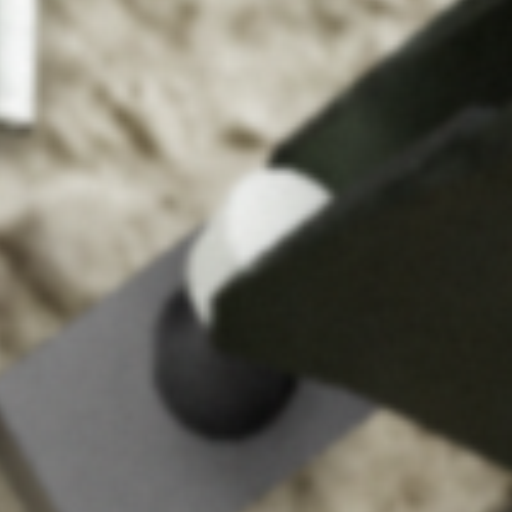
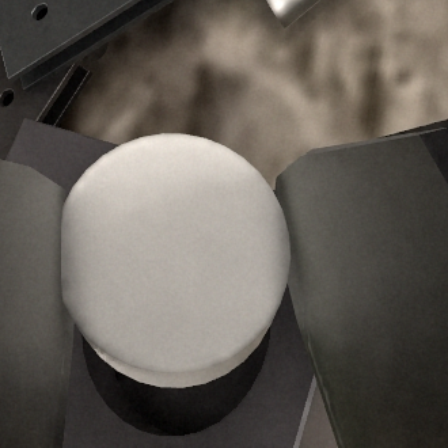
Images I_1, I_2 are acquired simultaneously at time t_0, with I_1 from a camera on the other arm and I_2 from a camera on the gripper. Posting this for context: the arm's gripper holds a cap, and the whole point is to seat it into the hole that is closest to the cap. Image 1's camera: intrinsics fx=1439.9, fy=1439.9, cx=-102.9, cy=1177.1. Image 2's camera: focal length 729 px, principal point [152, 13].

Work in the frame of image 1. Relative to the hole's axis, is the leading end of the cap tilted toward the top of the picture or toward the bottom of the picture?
Down

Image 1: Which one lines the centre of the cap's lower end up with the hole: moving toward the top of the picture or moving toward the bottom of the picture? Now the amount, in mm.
7 mm down

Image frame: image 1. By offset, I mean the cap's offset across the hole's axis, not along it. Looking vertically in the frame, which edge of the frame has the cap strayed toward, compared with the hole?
The top edge
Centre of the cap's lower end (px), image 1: [252, 295]
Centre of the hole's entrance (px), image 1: [227, 355]
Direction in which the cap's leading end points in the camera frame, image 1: [-0.31, 0.14, 0.94]
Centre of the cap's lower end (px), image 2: [173, 271]
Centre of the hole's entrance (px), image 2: [171, 315]
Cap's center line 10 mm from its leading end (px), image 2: [171, 252]
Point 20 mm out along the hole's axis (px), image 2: [106, 290]
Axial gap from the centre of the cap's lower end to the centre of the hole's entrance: 12 mm
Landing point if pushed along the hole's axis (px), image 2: [207, 288]
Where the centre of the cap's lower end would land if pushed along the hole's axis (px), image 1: [230, 316]

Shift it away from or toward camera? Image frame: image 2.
Away
